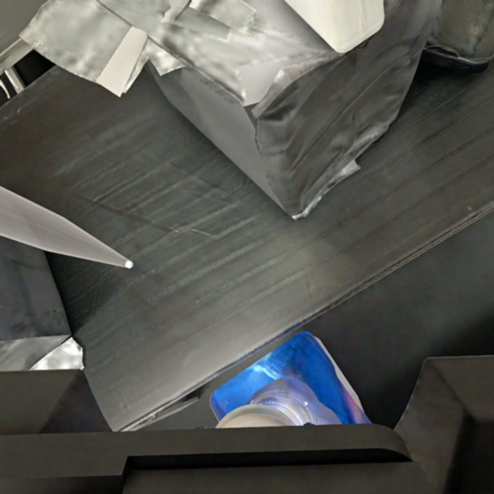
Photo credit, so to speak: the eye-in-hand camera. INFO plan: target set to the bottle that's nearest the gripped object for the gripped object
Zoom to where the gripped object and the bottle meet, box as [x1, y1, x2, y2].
[170, 334, 330, 494]
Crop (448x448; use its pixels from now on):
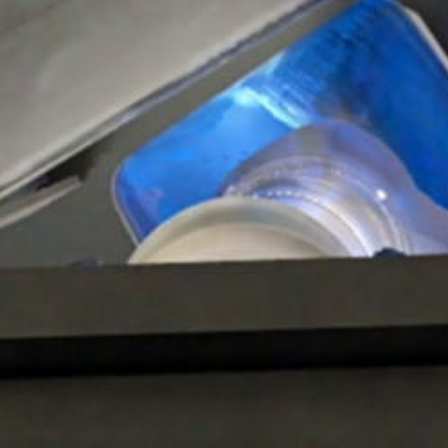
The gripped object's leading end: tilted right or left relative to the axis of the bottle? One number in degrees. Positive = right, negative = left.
-12
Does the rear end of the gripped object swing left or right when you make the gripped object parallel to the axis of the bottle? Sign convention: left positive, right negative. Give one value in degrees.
12
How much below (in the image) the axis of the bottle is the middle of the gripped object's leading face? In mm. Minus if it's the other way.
3.0
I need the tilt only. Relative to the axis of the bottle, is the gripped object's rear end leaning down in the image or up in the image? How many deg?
Up, 2°
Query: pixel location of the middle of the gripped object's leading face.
x=242, y=344
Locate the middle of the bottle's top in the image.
x=280, y=296
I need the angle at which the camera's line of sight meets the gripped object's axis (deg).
13°
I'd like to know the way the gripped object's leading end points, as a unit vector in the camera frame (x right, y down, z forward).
[0.01, 0.27, 0.96]
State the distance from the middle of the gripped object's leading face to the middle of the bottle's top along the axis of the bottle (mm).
16.0 mm
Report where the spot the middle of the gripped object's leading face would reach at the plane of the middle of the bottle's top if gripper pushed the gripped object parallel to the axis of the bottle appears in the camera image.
x=261, y=316
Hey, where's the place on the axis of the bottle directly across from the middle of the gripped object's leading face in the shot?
x=262, y=323
